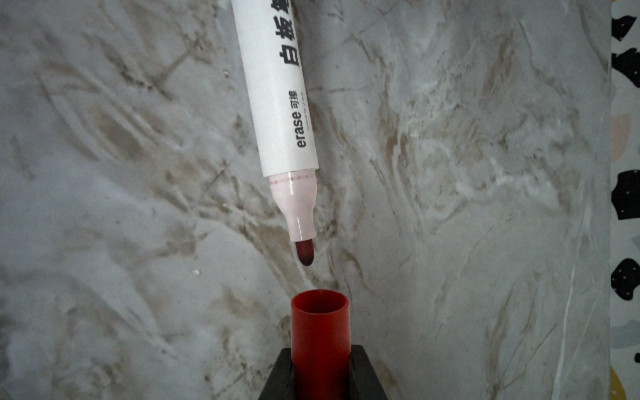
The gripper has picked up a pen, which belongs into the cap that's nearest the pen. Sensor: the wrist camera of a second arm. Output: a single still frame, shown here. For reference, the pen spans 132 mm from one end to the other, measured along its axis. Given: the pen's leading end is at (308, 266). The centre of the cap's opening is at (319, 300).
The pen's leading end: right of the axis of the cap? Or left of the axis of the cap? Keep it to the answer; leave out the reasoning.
left

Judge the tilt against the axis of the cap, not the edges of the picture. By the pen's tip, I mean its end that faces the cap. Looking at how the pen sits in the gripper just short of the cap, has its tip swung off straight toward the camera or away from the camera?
Its tip has swung 5° toward the camera.

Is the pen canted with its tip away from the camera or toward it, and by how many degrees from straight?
Tip toward the camera, 5°

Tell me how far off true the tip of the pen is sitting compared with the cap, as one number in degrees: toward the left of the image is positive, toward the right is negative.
-9°

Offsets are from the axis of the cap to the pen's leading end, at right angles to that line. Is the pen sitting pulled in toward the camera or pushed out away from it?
Pushed out away from the camera, 6 mm.

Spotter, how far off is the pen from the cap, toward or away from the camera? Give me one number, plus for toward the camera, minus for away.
-6 mm

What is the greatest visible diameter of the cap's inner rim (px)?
50 px

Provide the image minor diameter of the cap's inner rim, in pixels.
23 px

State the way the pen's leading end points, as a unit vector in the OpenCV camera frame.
[0.17, 0.98, 0.05]

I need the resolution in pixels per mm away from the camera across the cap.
1.7

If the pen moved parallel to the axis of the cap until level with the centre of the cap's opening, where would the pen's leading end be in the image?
(308, 291)

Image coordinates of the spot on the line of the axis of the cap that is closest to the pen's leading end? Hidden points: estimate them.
(319, 274)
